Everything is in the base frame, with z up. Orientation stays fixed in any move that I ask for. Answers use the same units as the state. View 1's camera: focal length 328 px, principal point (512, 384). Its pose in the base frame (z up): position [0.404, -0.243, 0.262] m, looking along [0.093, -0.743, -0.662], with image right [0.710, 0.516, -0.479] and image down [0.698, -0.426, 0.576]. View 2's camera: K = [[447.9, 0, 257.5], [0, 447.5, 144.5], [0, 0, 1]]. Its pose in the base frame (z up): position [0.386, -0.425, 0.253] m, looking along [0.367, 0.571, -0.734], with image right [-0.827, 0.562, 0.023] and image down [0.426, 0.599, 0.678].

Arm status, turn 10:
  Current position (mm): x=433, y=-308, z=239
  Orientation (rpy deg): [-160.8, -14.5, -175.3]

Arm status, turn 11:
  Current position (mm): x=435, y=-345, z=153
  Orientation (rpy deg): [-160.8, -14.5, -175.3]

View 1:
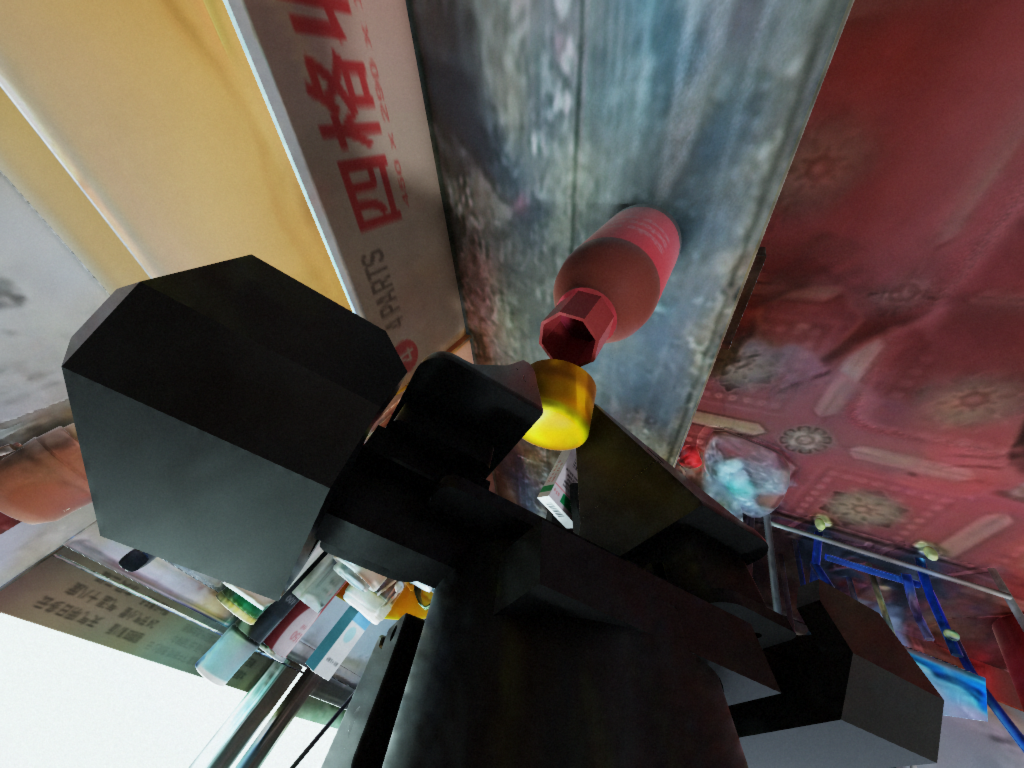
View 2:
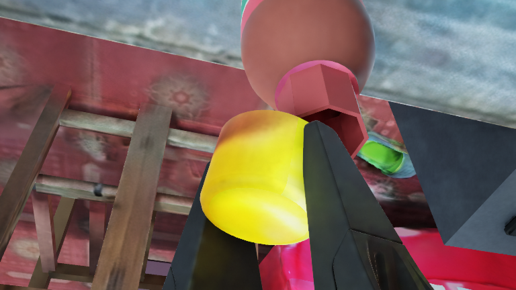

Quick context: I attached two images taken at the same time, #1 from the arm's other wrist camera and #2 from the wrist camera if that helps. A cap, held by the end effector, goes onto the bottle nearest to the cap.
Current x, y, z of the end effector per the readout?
x=435, y=-345, z=153

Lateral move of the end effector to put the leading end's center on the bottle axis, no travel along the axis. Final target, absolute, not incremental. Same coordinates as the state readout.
x=424, y=-331, z=153

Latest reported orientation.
[-160.8, -14.5, -175.3]

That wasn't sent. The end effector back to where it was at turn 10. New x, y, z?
x=433, y=-308, z=239
